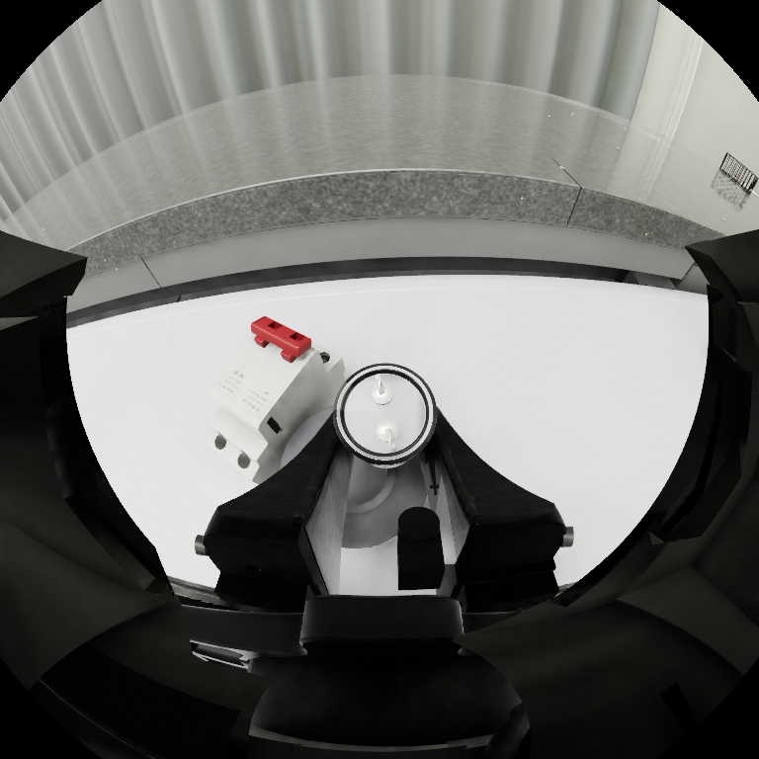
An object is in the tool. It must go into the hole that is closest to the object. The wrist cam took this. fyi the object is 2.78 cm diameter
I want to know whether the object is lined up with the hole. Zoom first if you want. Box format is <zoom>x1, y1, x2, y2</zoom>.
<zoom>290, 310, 540, 560</zoom>
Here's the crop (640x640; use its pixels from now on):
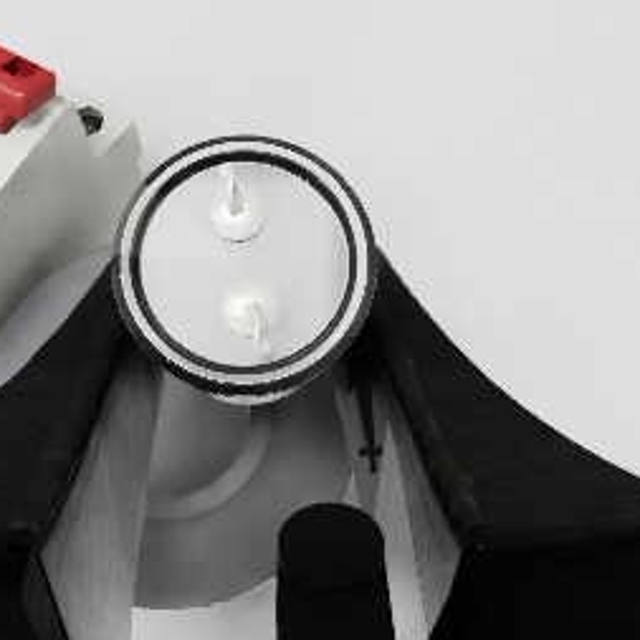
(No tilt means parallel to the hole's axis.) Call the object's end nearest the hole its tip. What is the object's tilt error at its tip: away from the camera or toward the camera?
The tip is off by 12.2° away from the camera.
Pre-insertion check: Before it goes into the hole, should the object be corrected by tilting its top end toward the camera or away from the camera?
Its top end should be tilted 12.2° away from the camera.
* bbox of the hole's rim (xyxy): [75, 329, 250, 498]
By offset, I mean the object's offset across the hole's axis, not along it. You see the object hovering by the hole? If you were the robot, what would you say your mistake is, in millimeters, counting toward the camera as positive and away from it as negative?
-7.2 mm
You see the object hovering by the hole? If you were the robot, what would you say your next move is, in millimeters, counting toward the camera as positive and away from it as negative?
+7.2 mm
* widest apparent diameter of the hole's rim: 176 px
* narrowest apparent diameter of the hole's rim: 168 px
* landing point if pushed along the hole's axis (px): (249, 350)
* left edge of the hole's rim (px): (76, 430)
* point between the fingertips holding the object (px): (248, 298)
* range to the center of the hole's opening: 14.4 cm
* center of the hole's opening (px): (161, 411)
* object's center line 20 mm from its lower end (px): (246, 295)
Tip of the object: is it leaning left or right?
Right.
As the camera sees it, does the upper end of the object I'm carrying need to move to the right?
Yes
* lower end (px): (247, 314)
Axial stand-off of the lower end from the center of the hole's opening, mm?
Can't tell exactly from nearly end-on: roughly 17 to 32 mm. A side view would settle it.
